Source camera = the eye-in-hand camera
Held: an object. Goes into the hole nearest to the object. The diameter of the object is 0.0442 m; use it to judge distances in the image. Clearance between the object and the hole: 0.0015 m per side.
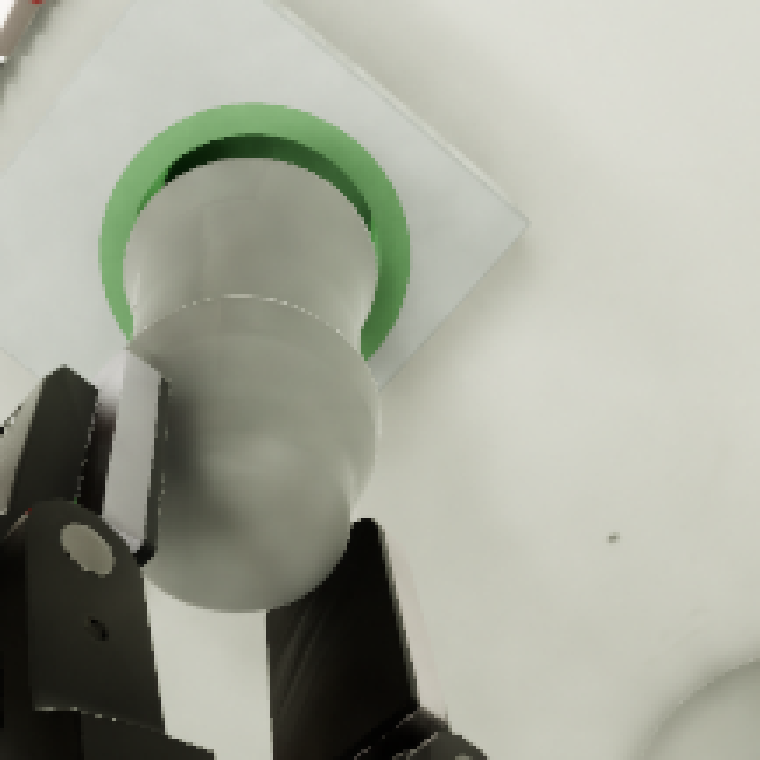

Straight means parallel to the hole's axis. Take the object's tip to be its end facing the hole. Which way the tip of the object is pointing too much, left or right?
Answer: It points too much to the left.
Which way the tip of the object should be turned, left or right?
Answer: It should be turned to the right.
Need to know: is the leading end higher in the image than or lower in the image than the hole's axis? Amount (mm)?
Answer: higher, 0.7 mm
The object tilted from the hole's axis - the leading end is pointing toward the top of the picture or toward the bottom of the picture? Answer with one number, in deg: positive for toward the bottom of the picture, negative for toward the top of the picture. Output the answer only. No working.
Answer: -12
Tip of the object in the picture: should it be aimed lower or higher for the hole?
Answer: lower
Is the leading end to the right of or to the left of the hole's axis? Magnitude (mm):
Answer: right, 0.2 mm
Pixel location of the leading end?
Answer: [250, 272]
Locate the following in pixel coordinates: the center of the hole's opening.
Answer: [253, 259]
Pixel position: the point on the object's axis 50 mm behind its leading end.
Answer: [239, 442]
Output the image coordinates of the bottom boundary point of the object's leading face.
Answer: [248, 378]
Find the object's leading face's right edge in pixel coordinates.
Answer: [375, 274]
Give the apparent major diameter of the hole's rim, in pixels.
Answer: 252 px
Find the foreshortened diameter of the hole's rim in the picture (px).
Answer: 242 px
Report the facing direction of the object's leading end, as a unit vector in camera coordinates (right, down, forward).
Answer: [0.09, -0.44, 0.89]
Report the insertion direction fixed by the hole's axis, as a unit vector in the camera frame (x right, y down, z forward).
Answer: [0.14, -0.24, 0.96]
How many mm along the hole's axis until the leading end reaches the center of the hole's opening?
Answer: Unclear when looking along the axis: probably 0 to 17 mm. A side view would settle it.
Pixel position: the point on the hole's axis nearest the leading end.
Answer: [249, 276]
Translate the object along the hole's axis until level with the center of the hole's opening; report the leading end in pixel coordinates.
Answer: [254, 256]
